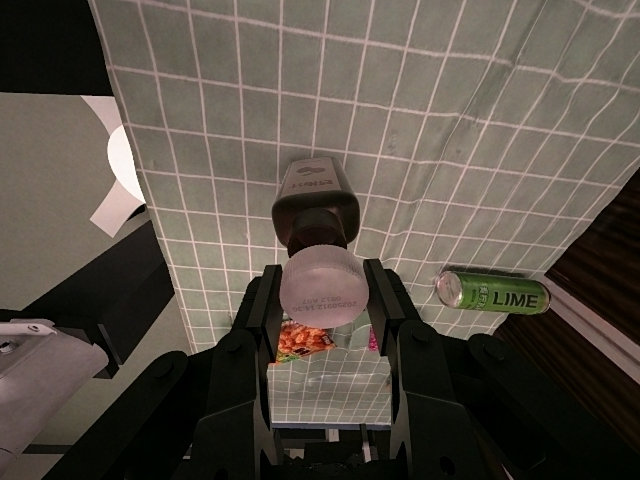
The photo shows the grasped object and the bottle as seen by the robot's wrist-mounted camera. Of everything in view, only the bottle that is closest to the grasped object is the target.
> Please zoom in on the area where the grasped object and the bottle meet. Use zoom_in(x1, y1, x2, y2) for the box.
zoom_in(250, 200, 380, 330)
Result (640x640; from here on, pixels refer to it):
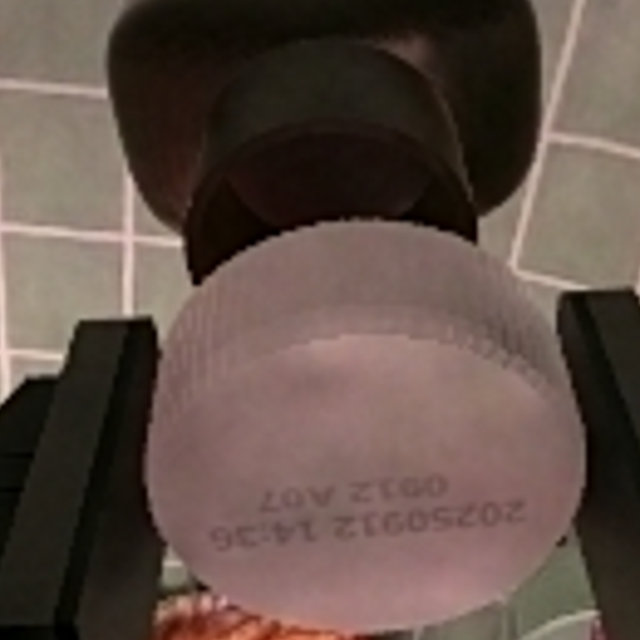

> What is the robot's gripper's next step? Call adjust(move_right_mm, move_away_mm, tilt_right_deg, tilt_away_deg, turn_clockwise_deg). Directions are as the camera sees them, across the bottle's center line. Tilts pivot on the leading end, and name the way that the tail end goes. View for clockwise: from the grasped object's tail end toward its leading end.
adjust(-2.6, -4.2, 0, 0, 0)
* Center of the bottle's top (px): [331, 249]
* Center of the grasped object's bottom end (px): [361, 384]
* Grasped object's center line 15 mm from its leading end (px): [367, 495]
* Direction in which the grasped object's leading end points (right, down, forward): [-0.02, -0.53, 0.85]
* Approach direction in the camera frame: [-0.02, -0.53, 0.85]
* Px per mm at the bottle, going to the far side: 7.0
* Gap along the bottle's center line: 18.7 mm
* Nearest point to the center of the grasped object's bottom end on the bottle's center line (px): [334, 354]
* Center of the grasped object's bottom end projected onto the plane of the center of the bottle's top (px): [355, 277]
